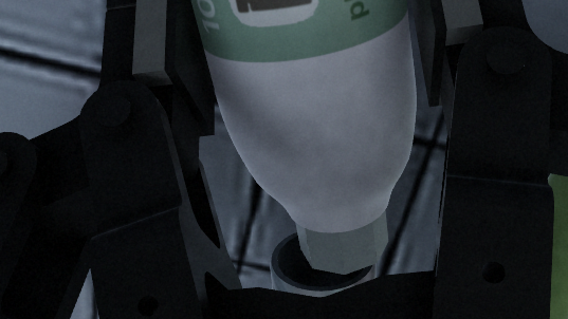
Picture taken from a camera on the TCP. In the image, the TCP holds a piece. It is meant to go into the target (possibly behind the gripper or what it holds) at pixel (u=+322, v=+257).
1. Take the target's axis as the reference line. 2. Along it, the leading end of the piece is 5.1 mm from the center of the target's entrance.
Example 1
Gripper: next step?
Tilt the piece's tail end 5.2° to the right, pivoting on its leading end. Shift the piece 5.2 mm to the left and 2.6 mm further from the camera. Then slide it straight in.
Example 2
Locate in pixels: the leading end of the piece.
[344, 245]
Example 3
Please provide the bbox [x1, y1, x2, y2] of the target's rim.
[277, 231, 368, 287]
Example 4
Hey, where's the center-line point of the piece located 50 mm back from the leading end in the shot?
[309, 38]
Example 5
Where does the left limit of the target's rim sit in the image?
[277, 260]
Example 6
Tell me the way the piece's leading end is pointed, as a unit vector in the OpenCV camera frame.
[0.18, 0.83, 0.54]
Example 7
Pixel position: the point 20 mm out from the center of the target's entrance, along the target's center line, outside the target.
[317, 185]
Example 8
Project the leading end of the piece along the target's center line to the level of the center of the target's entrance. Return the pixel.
[345, 263]
